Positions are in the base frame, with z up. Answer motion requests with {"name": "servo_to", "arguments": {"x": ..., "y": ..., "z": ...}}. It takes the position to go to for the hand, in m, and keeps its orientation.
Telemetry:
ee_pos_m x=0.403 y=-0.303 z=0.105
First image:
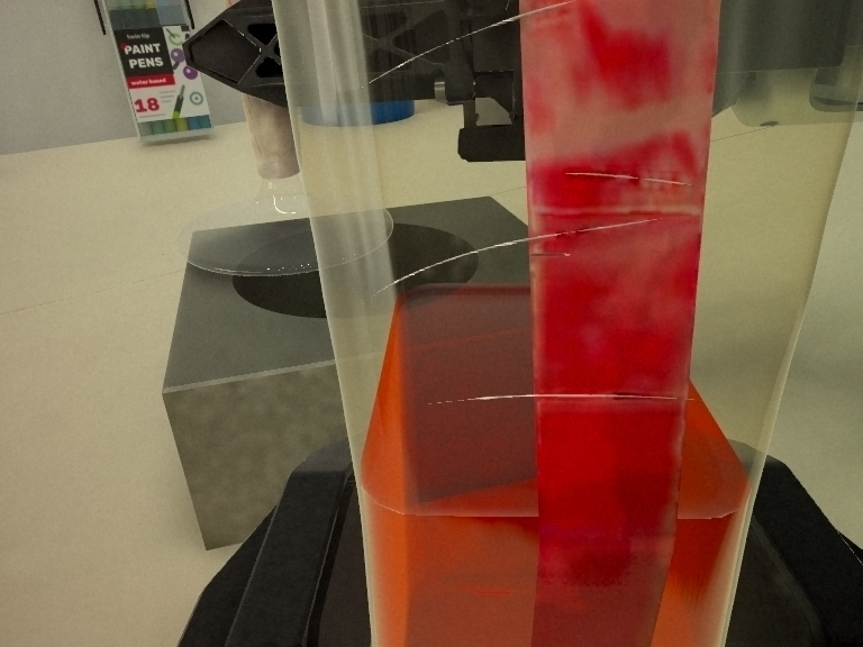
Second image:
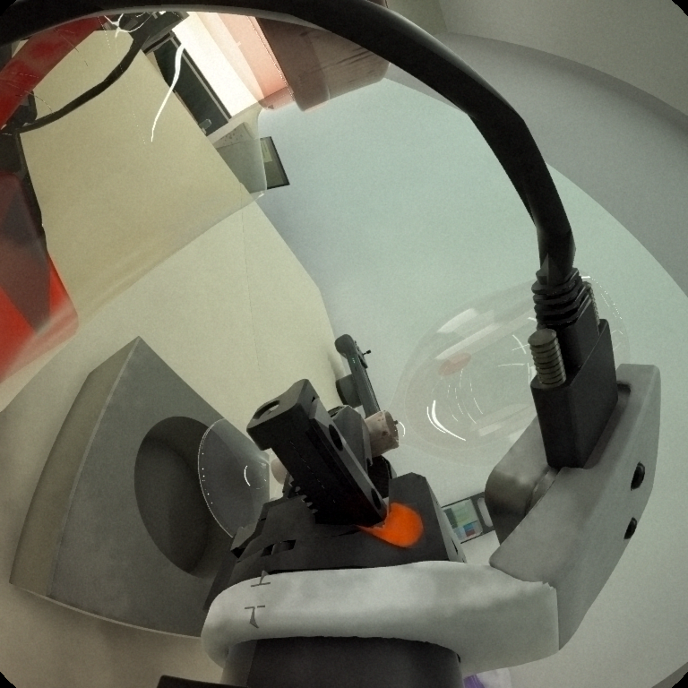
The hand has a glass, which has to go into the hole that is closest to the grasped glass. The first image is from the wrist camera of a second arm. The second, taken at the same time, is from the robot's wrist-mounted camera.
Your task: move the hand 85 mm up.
{"name": "servo_to", "arguments": {"x": 0.403, "y": -0.303, "z": 0.190}}
